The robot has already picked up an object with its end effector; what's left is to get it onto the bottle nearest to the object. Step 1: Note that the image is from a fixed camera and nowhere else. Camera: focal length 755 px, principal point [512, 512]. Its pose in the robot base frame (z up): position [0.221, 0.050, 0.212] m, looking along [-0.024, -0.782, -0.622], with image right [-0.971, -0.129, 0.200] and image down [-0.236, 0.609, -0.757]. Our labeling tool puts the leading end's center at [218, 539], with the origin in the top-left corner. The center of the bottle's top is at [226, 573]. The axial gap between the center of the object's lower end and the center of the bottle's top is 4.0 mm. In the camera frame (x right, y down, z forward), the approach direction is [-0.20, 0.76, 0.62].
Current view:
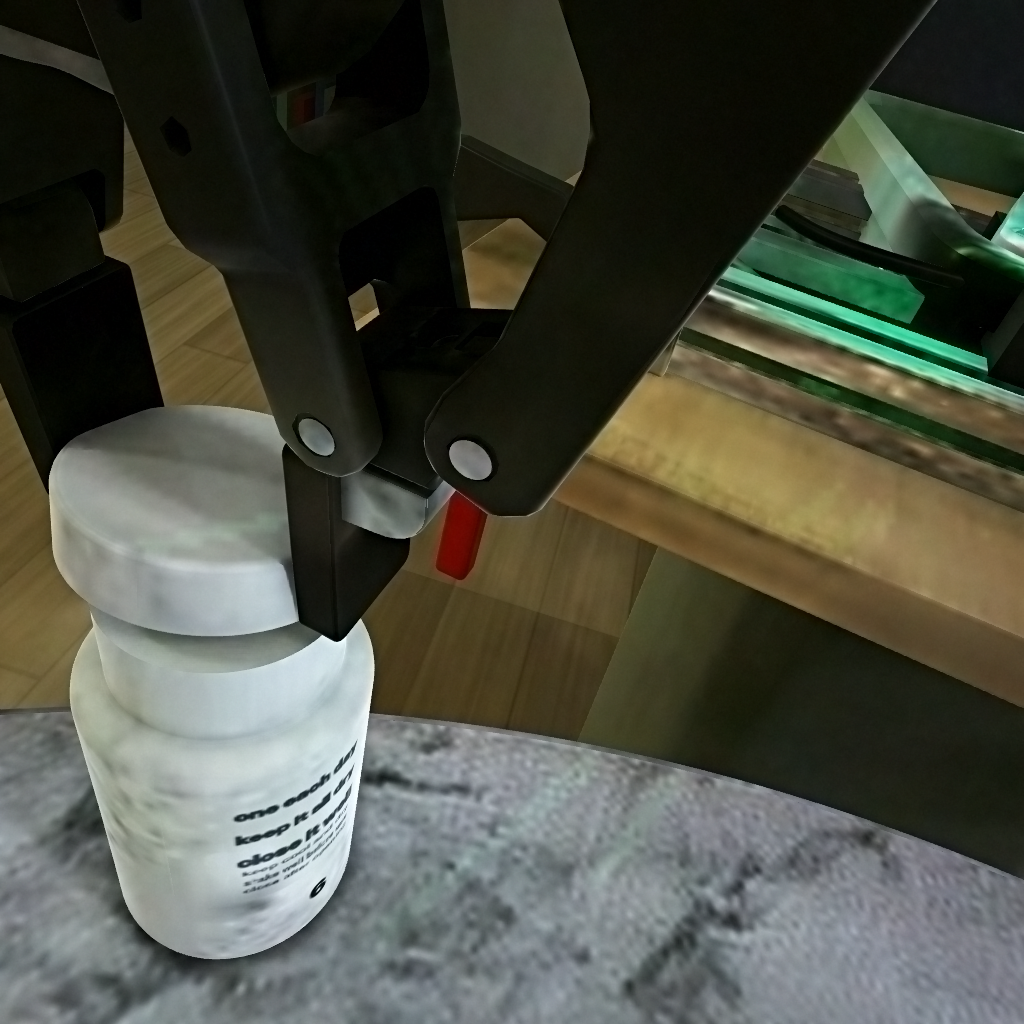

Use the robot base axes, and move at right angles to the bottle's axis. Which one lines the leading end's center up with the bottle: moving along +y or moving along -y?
+y
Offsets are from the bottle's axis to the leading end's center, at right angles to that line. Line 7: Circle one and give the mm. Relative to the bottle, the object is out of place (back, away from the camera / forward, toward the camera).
Back, away from the camera, 4.3 mm
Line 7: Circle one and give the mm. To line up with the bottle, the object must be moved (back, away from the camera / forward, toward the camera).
Forward, toward the camera, 4.3 mm
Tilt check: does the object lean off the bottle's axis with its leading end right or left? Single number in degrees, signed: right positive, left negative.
-6
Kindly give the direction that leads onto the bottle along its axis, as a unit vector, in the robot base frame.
[0.00, 0.00, -1.00]
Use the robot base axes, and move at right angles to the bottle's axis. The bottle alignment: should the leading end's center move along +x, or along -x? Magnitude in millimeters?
-x, 2.7 mm
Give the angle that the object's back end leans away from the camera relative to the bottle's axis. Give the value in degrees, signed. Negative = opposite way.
5
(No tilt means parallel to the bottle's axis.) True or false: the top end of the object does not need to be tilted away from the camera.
True
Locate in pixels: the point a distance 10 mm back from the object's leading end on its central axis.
[221, 489]
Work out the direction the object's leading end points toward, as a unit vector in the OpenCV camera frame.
[-0.26, 0.82, 0.52]
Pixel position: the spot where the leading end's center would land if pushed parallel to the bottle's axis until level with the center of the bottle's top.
[219, 556]
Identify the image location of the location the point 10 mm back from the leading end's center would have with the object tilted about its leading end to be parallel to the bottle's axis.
[215, 492]
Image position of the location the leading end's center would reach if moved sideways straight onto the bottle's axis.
[225, 556]
